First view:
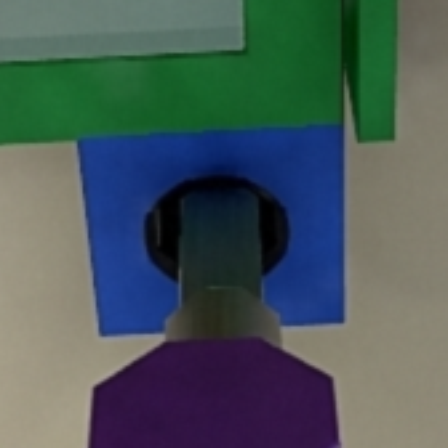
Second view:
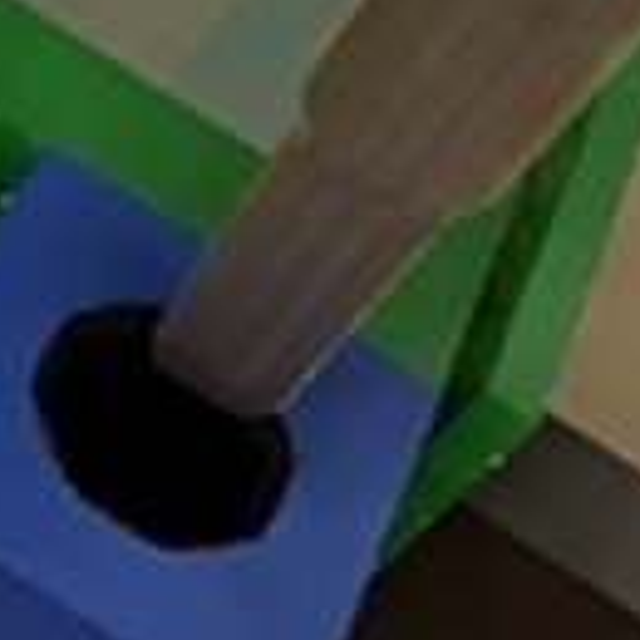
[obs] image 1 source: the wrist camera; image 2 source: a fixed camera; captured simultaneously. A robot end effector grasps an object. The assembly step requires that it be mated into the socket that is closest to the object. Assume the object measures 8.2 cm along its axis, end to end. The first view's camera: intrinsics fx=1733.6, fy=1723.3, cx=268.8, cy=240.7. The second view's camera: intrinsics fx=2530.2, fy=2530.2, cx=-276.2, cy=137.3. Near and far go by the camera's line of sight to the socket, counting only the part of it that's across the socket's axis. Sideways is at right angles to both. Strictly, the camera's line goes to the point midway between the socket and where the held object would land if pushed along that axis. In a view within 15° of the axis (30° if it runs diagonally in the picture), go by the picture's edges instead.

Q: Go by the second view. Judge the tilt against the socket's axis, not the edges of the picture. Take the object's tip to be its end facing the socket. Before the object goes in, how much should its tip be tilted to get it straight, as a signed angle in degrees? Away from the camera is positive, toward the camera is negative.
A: +3°
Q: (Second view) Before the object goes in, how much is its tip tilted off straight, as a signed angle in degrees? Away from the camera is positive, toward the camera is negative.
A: -3°
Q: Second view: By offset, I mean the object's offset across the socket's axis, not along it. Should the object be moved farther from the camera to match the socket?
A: No
